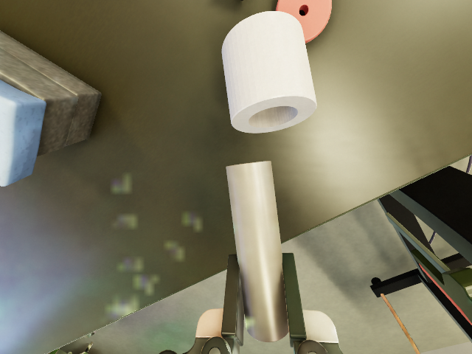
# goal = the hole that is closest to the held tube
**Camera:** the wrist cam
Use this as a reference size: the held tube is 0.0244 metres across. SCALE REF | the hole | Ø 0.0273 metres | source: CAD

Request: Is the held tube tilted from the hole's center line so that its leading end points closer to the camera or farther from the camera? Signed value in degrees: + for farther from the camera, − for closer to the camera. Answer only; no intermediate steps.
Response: -9
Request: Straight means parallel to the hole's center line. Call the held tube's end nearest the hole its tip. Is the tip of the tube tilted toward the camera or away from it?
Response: toward
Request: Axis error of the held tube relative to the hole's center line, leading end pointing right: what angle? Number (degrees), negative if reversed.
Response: 2
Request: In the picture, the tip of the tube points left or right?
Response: right
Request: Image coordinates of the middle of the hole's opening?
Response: (272, 118)
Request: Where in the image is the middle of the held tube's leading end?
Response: (248, 163)
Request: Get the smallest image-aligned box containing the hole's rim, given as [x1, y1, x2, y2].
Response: [248, 106, 297, 127]
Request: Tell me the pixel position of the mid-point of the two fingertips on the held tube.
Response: (261, 261)
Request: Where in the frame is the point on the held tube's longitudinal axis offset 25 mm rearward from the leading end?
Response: (253, 209)
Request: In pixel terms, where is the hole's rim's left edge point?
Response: (248, 122)
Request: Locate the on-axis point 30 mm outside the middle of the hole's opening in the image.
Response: (281, 170)
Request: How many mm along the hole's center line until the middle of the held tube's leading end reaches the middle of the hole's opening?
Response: 23.8 mm
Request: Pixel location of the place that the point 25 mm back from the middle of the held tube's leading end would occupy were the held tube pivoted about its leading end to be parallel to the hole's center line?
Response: (254, 210)
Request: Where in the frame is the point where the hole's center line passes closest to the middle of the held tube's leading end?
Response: (279, 159)
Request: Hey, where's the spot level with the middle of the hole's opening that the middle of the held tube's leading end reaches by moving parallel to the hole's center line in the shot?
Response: (242, 122)
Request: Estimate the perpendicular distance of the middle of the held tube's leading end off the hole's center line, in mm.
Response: 17.0
